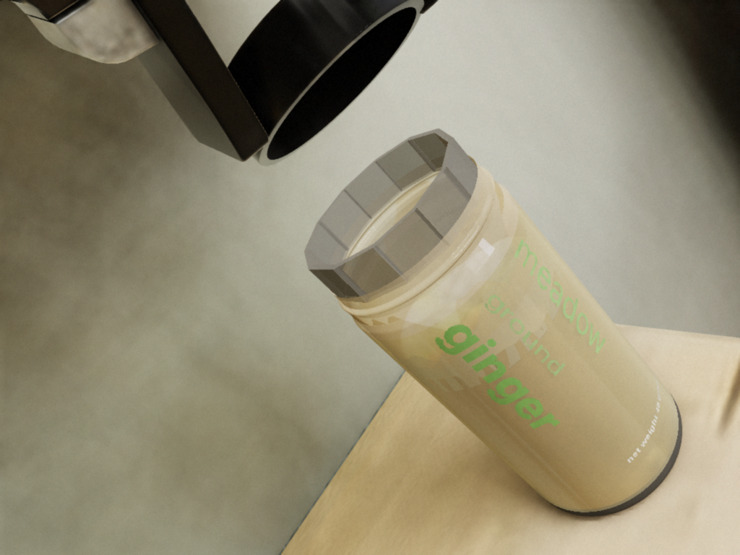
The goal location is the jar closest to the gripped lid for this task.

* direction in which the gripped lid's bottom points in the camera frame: [0.69, 0.72, 0.05]
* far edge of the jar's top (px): [357, 174]
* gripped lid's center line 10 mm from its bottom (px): [309, 53]

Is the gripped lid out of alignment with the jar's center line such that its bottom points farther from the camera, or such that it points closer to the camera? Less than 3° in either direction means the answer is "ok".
closer

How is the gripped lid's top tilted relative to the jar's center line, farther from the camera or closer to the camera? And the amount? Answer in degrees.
21° farther
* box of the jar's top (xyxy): [304, 130, 451, 270]
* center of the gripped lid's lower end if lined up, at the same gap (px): [309, 128]
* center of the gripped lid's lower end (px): [341, 87]

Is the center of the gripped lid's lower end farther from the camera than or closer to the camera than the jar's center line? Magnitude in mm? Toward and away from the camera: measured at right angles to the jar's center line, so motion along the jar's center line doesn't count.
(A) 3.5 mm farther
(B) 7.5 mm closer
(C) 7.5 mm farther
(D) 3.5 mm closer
C
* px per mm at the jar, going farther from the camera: 1.5
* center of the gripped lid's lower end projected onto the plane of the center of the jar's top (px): [402, 157]
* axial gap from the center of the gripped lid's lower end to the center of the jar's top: 20.8 mm
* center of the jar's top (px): [374, 197]
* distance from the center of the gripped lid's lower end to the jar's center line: 13.1 mm
